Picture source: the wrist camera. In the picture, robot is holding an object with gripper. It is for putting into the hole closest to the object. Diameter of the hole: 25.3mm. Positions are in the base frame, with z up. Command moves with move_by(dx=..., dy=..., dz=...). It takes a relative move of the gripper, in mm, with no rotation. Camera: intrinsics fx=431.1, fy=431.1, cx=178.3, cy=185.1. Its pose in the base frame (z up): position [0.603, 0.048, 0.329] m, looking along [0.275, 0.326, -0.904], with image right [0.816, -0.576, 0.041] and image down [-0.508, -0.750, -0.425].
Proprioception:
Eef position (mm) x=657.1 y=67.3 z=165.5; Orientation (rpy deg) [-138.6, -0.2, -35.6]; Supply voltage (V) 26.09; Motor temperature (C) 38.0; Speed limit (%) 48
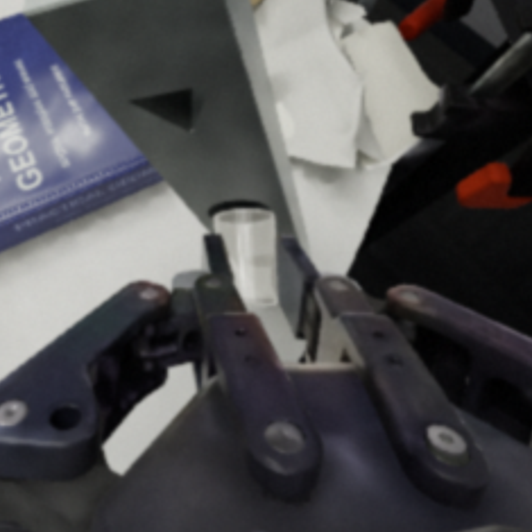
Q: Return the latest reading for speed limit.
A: 48%
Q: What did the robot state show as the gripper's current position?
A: x=657.1 y=67.3 z=165.5
